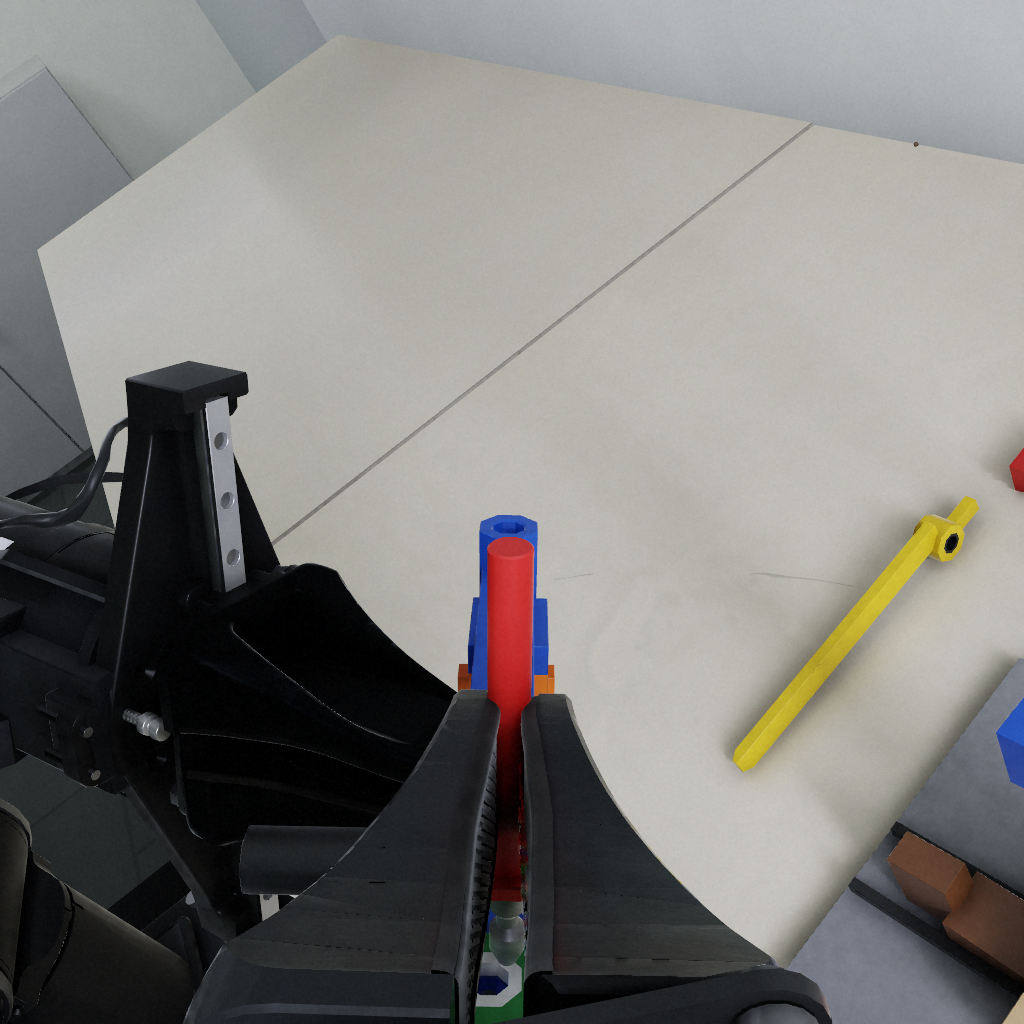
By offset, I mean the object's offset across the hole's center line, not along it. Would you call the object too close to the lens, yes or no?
No
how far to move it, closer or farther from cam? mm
closer, 1.7 mm
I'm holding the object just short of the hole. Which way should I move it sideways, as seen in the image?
Left.
